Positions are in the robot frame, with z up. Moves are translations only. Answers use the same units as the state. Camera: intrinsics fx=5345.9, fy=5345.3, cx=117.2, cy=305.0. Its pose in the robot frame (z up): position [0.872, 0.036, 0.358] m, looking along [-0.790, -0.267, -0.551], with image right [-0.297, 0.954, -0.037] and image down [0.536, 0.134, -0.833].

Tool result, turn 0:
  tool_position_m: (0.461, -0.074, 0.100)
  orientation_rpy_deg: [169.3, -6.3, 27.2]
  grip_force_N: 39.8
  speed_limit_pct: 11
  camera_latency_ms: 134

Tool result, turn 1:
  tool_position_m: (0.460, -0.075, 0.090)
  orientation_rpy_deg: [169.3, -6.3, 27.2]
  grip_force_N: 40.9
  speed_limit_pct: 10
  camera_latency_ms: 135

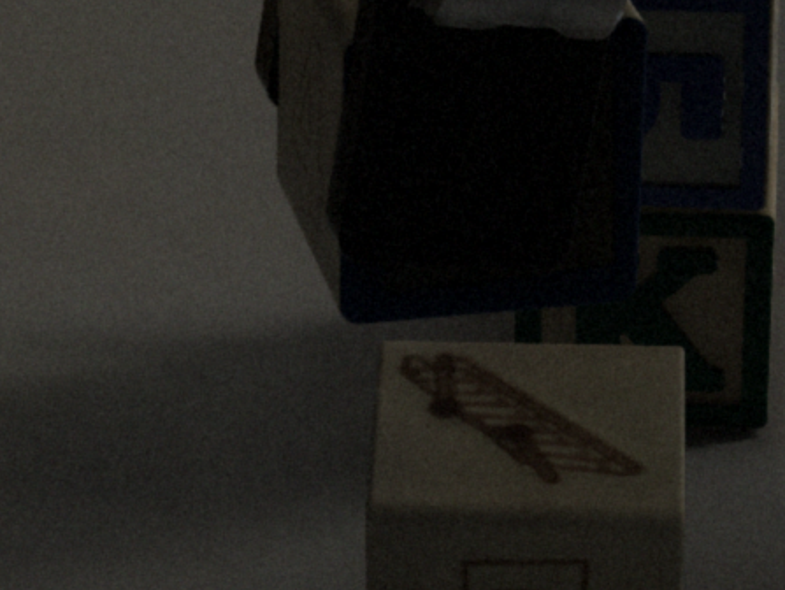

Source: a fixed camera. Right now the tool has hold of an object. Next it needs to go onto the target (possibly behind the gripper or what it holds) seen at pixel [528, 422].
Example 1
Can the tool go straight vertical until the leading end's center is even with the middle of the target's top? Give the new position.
(0.460, -0.075, 0.068)
